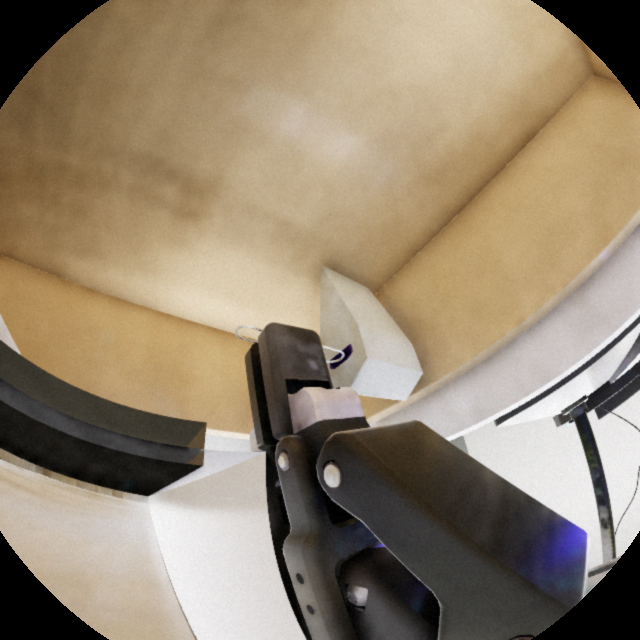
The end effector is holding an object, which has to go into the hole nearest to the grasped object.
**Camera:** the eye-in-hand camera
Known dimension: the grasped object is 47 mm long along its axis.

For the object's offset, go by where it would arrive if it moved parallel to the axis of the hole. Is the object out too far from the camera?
No

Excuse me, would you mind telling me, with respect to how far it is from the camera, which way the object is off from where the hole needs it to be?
Too near the camera
